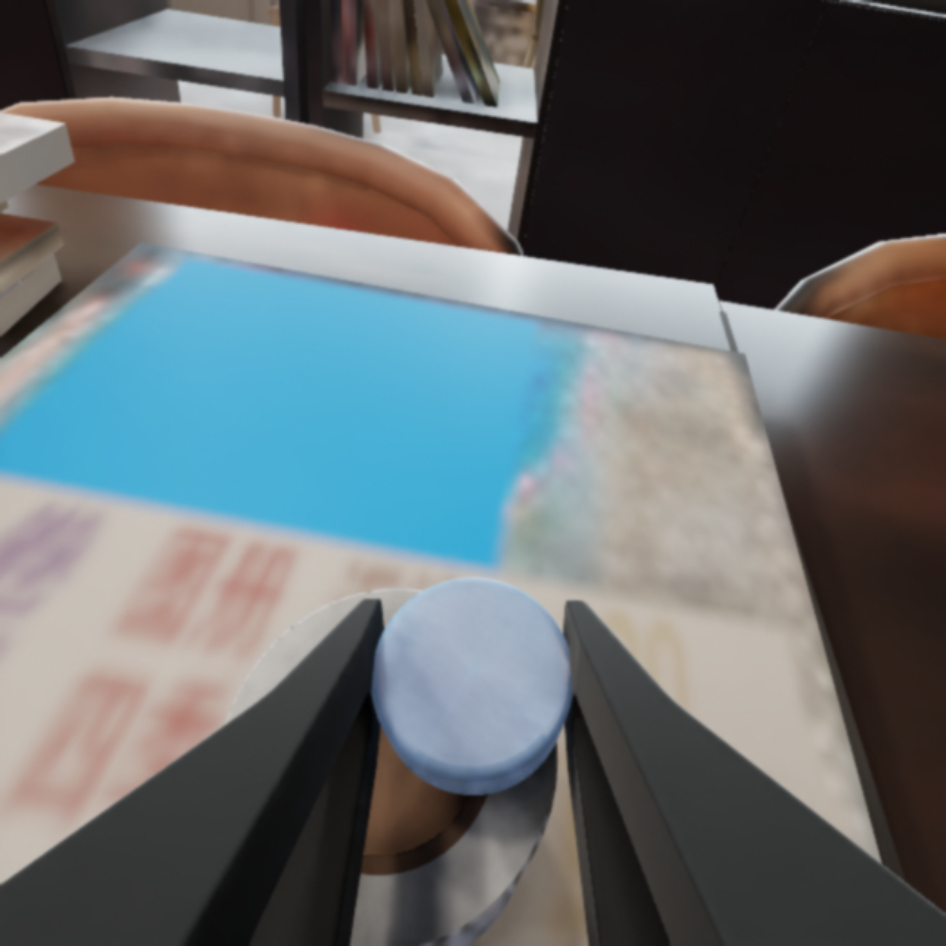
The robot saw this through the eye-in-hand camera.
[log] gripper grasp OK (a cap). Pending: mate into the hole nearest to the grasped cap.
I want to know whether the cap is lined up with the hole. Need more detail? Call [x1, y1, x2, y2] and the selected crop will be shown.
[300, 416, 830, 946]
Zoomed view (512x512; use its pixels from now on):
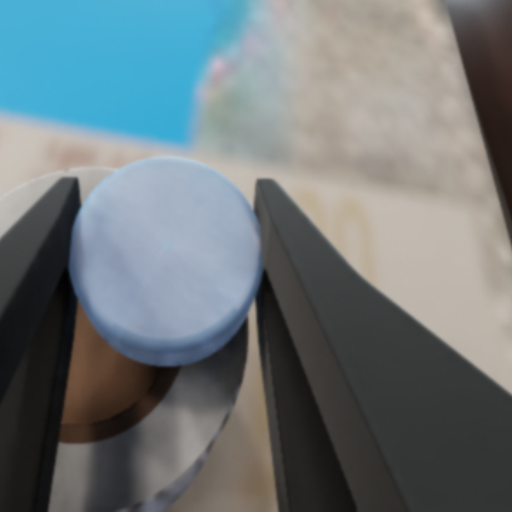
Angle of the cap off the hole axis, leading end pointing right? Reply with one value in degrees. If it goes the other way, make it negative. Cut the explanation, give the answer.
-1
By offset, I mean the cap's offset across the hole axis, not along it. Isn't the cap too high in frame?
Yes
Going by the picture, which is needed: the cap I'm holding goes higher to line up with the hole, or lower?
lower
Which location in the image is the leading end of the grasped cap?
[167, 270]
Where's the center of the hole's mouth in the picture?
[83, 321]
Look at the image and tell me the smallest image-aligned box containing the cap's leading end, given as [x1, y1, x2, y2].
[78, 186, 255, 366]
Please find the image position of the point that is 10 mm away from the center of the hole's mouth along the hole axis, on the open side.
[74, 311]
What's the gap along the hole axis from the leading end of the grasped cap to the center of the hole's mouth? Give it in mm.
Hard to tell from nearly end-on: roughly 3 to 17 mm. A look from the side would settle it.
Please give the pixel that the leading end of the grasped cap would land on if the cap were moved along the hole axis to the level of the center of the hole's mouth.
[168, 277]
